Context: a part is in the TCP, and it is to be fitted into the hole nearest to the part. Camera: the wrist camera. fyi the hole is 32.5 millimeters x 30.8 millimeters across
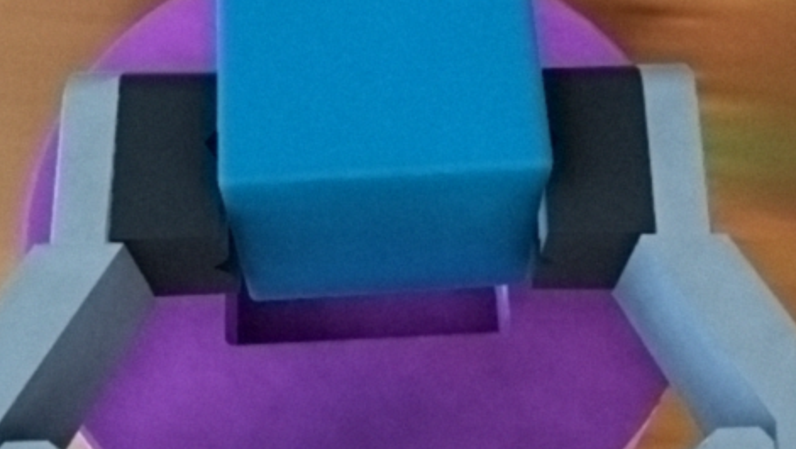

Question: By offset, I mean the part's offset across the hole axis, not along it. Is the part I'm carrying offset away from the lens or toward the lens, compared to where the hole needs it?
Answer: It's offset toward the lens.
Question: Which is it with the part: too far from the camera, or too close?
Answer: Too close to the camera, 3 mm.
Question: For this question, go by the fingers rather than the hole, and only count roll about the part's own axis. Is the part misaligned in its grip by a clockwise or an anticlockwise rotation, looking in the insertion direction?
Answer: Anticlockwise
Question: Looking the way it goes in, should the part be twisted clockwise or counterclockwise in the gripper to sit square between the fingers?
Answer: It should be twisted clockwise in the gripper.
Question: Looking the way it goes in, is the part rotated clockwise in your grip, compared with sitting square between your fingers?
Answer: No
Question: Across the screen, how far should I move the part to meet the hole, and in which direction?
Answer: 2 mm to the left
